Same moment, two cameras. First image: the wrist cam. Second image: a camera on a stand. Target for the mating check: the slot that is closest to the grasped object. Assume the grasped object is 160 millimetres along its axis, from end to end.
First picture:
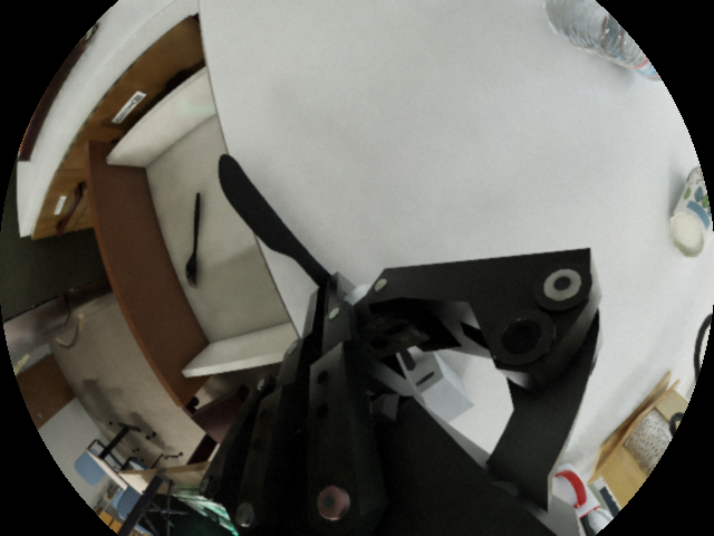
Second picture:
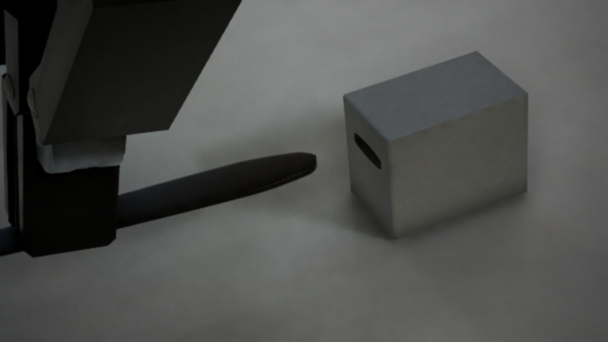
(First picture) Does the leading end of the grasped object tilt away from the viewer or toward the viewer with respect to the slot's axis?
Away

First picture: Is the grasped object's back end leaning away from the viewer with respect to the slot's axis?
No

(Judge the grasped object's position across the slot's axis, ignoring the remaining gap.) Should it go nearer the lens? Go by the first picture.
No
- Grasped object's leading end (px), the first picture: (413, 368)
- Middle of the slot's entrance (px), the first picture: (424, 379)
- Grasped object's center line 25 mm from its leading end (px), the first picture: (387, 344)
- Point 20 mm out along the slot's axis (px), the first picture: (405, 361)
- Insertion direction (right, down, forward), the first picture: [0.69, 0.71, 0.13]
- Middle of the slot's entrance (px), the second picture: (367, 151)
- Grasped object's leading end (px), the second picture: (316, 159)
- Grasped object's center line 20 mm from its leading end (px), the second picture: (239, 180)
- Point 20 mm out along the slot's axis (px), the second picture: (294, 176)
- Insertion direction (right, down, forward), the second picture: [0.90, -0.31, 0.30]
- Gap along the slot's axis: 14 mm
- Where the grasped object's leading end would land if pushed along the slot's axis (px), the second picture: (365, 142)
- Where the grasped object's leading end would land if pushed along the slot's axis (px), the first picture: (426, 380)

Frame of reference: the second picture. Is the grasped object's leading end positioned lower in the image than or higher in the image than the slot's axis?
Higher

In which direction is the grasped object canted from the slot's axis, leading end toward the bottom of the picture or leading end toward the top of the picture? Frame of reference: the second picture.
Down

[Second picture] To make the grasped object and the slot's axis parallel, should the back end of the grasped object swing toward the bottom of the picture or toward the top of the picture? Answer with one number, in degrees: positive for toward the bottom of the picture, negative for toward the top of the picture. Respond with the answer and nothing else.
4
